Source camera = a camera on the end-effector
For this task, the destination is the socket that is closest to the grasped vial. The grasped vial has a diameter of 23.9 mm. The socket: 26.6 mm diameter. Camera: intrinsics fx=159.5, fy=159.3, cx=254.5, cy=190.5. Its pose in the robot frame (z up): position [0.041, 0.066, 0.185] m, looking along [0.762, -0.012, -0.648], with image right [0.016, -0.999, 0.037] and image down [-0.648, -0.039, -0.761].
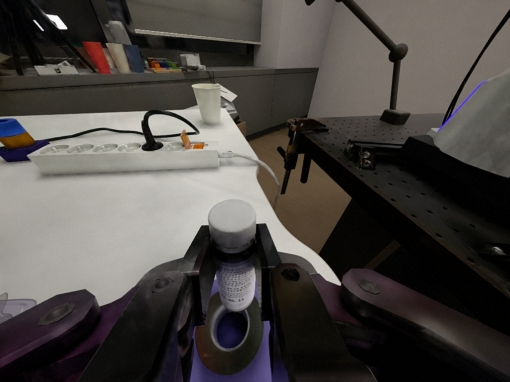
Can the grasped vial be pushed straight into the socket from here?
No. Tilt the grasped vial's top 5 degrees down in the image, pivoting on its leading end. Shift the grasped vial 5.6 mm left and 12.5 mm down in the image. Then push it straight in.
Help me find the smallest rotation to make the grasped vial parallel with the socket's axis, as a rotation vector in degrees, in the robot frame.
[0, -5, 0]
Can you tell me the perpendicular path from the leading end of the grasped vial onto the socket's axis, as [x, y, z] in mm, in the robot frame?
[-12.6, 5.4, 0.0]
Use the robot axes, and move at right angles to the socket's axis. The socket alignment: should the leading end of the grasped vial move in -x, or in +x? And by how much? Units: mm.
-x, 12.6 mm
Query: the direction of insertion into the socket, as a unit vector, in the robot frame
[0.00, 0.00, -1.00]
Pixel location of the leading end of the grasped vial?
(237, 293)
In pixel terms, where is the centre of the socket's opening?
(230, 323)
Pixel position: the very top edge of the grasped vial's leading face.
(238, 276)
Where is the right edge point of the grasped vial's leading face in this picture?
(254, 293)
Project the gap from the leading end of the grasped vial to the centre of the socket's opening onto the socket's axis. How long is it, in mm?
Can't tell exactly from nearly end-on: roughly 13 to 30 mm. A look from the side would settle it.
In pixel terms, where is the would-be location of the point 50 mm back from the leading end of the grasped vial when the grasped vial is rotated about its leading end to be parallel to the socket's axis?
(234, 260)
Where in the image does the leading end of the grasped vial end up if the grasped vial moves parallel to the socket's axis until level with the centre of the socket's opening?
(238, 304)
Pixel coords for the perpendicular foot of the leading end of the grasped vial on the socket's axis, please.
(227, 315)
